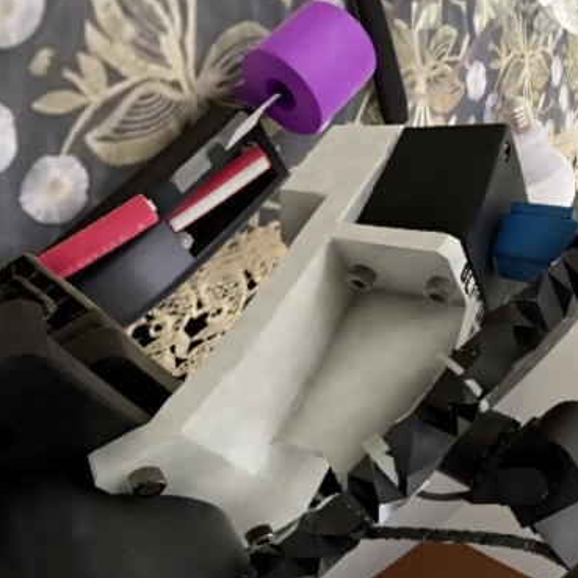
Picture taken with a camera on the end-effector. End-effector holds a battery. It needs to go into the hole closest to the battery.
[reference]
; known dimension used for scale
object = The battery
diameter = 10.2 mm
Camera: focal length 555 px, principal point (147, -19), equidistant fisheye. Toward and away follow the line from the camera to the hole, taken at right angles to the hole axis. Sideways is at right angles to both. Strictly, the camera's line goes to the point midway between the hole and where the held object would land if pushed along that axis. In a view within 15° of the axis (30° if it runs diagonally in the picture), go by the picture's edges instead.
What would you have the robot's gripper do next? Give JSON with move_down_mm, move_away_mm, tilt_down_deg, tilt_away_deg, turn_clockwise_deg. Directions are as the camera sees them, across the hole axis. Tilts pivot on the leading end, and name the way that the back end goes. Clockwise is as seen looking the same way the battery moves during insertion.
{"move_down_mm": -0.2, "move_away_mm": 1.7, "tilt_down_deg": 6, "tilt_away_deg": -12, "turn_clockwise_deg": 0}
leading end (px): (153, 204)
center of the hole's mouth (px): (279, 94)
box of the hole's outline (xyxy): [264, 77, 295, 110]
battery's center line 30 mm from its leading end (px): (74, 253)
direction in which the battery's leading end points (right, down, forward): [0.83, -0.52, 0.19]
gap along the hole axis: 61 mm
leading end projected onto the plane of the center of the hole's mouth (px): (281, 93)
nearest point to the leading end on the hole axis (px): (151, 204)
